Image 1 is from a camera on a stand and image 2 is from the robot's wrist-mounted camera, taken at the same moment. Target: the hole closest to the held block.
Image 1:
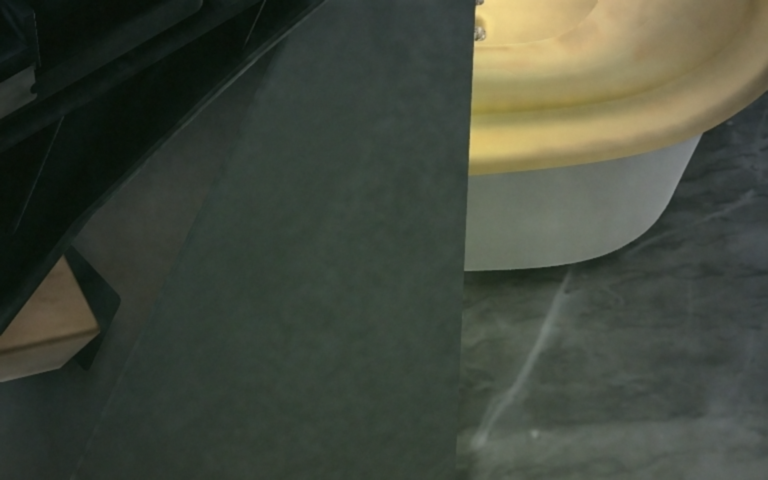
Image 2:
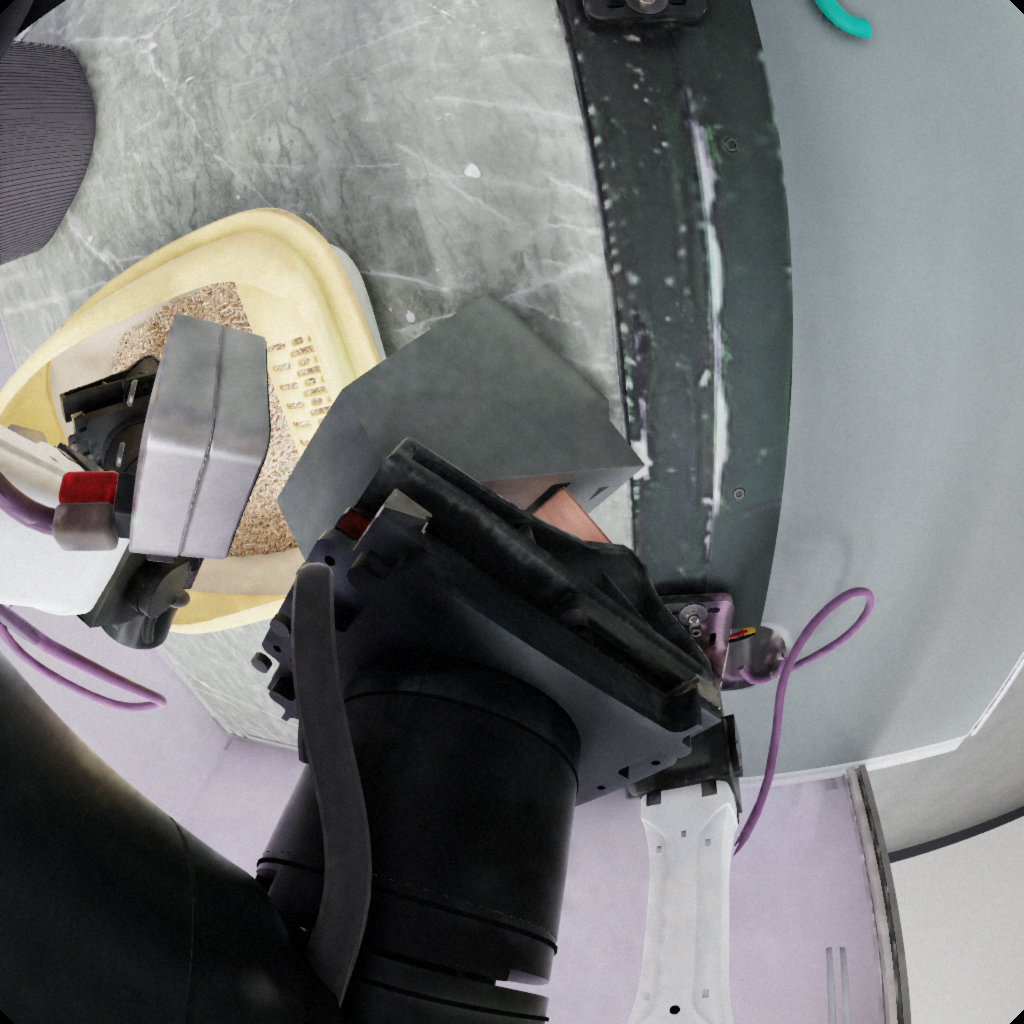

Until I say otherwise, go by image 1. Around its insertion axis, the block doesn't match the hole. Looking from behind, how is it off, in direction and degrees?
Clockwise by 23°
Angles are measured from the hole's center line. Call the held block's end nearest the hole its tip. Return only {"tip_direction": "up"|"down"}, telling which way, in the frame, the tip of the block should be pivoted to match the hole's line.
{"tip_direction": "down"}
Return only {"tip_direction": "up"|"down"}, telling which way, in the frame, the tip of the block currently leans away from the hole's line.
{"tip_direction": "up"}
